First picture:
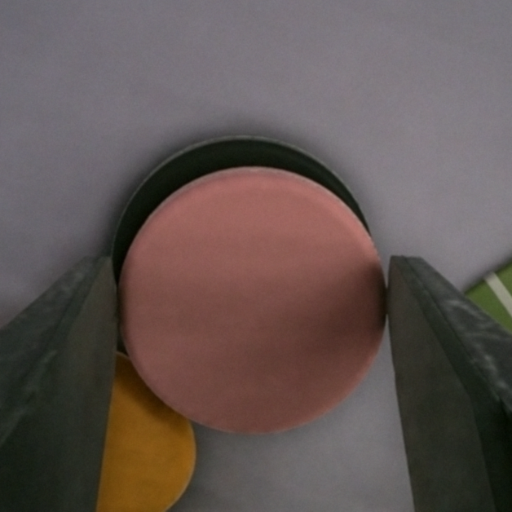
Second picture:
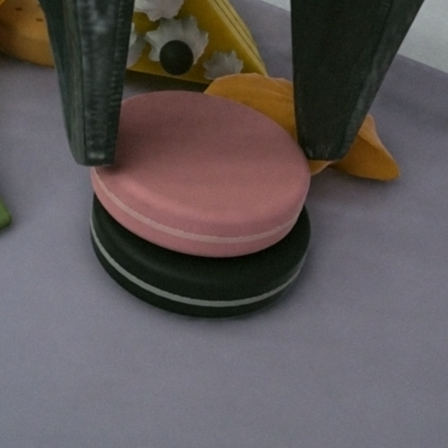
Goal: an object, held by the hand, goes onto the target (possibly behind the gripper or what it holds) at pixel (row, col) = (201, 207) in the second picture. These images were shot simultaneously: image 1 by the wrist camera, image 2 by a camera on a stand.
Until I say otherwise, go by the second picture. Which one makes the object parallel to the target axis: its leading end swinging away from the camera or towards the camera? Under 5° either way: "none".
none

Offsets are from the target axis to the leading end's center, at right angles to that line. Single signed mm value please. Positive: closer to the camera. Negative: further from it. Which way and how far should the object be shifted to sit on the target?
1.6

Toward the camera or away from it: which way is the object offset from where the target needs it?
Away

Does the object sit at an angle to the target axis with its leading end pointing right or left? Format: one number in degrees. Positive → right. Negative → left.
-1

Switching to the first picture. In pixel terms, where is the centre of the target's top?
(243,273)

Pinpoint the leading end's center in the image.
(253,291)

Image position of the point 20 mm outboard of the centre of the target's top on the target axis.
(242,307)

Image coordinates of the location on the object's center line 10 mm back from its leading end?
(252,308)

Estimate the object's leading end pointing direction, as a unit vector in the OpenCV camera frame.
[0.00, -0.19, 0.98]

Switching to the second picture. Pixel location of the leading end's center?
(197,187)

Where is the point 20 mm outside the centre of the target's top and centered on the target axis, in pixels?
(226,123)

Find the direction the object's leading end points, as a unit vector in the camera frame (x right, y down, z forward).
[-0.25, 0.76, 0.60]

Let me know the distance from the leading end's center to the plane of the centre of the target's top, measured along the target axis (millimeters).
1.9 mm

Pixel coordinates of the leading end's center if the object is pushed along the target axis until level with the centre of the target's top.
(195,194)

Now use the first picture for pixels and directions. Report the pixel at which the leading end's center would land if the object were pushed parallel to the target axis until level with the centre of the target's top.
(253,288)
